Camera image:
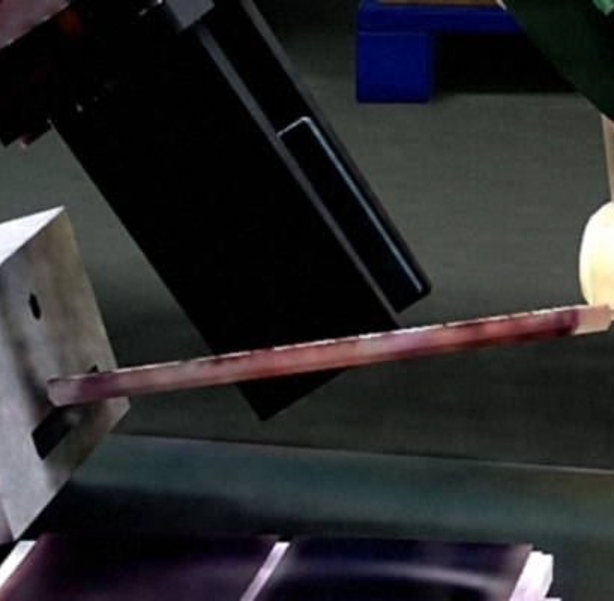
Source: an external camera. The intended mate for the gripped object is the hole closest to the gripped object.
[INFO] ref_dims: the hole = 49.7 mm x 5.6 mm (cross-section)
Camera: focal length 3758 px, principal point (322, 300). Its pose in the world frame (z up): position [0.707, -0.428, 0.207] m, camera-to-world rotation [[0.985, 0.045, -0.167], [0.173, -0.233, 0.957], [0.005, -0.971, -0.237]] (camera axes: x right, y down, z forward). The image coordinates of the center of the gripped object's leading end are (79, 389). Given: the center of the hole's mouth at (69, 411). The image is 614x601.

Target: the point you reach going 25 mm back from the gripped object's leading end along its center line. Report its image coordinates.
(211, 371)
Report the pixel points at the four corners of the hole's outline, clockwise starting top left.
(96, 363), (105, 390), (40, 463), (30, 433)
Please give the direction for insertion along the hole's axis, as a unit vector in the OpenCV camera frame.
[-0.94, 0.25, 0.23]
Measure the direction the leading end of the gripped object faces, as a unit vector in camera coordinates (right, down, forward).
[-0.97, 0.14, 0.22]
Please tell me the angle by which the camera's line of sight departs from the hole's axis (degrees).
72
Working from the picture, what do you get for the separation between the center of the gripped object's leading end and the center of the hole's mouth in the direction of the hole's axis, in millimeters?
2.6
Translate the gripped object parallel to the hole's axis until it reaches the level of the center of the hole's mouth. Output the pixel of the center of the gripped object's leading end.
(66, 392)
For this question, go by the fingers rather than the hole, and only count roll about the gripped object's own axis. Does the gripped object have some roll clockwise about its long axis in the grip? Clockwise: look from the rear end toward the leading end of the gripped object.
yes
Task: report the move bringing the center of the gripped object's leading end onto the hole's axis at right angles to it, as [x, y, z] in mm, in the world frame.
[0.9, -1.8, -2.9]
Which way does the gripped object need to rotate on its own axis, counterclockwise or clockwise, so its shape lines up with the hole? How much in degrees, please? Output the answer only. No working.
13 deg counterclockwise
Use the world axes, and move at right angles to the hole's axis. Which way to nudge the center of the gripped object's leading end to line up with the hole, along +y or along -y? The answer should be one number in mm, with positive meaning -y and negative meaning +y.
+1.8
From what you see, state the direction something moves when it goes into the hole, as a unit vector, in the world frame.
[-0.95, 0.00, -0.31]
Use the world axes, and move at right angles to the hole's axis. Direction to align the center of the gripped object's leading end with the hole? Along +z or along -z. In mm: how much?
2.9 mm -z
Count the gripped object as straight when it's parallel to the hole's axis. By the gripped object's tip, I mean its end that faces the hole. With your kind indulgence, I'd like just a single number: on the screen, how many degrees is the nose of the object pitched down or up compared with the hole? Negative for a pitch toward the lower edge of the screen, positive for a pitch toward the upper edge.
+7°
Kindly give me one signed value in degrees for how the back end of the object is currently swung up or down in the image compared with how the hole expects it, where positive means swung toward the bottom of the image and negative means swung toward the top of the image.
+7°
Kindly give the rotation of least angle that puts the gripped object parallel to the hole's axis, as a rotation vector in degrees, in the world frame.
[0, -7, 1]
